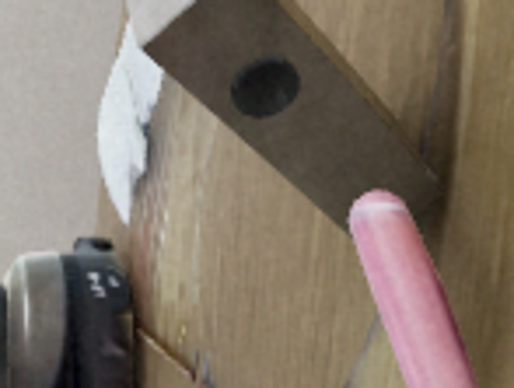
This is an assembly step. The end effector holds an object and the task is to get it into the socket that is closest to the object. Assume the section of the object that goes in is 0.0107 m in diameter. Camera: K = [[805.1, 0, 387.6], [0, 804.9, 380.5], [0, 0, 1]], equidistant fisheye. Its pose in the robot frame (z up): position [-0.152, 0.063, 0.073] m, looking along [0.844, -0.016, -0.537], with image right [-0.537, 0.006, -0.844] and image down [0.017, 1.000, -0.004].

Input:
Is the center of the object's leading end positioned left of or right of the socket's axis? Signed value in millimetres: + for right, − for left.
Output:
7.8

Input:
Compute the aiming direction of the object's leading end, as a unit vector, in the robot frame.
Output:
[0.51, -0.86, 0.02]

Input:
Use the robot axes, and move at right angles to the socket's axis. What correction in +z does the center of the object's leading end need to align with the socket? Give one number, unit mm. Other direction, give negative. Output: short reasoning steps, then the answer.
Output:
Move right ≈ -7.8 mm, along [-0.53, -0.45, -0.72]
Move away from the camera ≈ -8.9 mm, along [0.55, 0.46, -0.69]
z: -7.8 × -0.72 + -8.9 × -0.69 = 11.8 mm
Answer: 11.8

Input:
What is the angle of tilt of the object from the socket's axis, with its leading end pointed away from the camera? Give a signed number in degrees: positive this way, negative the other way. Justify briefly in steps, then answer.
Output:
If it were straight, the object would be seen about 44° from end-on
It's seen about 52° from end-on
Its rear end leans 52 - 44 = 8° away from the camera, so its leading end points toward the camera
Answer: -8

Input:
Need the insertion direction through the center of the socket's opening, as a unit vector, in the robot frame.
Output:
[0.64, -0.77, 0.00]

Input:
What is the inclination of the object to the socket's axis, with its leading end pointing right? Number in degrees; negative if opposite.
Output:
6

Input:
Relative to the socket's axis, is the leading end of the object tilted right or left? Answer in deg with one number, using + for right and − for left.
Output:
6

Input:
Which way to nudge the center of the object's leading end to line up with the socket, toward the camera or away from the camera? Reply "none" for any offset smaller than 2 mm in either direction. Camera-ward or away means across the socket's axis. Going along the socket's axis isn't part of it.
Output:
Toward

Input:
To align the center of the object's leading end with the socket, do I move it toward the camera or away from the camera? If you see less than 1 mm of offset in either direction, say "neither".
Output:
Toward

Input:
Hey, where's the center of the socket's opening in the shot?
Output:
(265, 87)

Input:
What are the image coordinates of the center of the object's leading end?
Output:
(371, 200)

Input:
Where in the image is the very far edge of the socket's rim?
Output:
(279, 113)

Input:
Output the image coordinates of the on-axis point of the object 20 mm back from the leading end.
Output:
(406, 291)

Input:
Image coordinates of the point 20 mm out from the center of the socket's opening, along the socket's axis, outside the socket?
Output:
(292, 143)

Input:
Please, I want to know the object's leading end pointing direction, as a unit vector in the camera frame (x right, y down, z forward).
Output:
[-0.29, -0.85, 0.43]

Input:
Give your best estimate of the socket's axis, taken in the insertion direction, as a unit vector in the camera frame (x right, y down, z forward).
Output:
[-0.35, -0.76, 0.55]

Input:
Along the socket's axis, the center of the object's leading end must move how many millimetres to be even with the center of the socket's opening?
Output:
33.3 mm

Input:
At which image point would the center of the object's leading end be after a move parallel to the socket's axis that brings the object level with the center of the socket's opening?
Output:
(316, 101)

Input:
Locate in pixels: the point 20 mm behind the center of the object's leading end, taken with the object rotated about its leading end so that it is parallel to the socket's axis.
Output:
(413, 277)

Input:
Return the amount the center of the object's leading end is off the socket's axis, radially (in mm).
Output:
11.8 mm
